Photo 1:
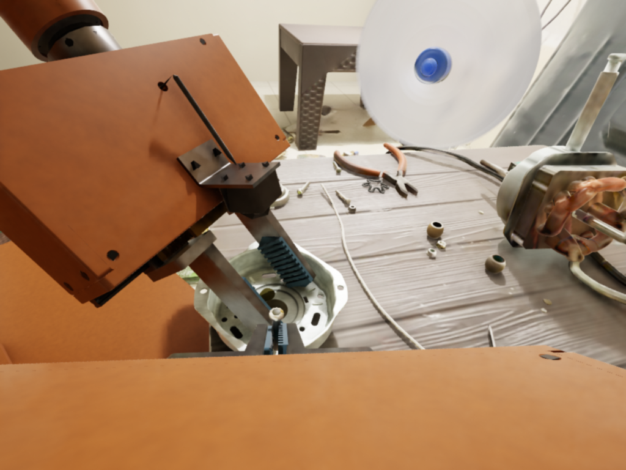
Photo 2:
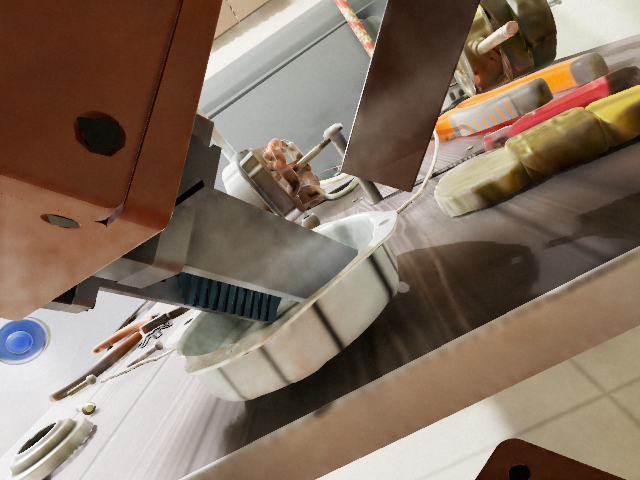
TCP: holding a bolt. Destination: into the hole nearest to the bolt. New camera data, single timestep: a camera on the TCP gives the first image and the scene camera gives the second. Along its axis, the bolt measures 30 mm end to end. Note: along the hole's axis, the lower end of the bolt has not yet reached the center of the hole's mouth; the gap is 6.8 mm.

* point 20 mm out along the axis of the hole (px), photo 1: (271, 332)
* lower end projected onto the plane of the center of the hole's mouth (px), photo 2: (388, 218)
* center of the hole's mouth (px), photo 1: (272, 352)
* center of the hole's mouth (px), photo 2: (384, 222)
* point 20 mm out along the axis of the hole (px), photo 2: (355, 172)
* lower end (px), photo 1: (276, 348)
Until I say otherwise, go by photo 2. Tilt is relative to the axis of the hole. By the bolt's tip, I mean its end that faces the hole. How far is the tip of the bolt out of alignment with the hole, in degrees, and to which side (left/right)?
3 degrees, right
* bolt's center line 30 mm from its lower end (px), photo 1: (276, 312)
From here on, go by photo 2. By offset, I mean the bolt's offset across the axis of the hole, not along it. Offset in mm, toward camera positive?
-2.4 mm
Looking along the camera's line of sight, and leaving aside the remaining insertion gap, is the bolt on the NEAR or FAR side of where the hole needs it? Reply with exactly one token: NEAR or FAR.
FAR
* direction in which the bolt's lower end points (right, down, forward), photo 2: [0.56, 0.80, 0.19]
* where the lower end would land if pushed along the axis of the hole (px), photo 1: (276, 354)
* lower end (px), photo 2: (378, 201)
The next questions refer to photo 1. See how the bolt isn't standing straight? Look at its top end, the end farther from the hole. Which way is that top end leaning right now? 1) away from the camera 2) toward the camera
1
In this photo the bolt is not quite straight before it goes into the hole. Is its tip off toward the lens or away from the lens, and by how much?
Toward the lens, 3°
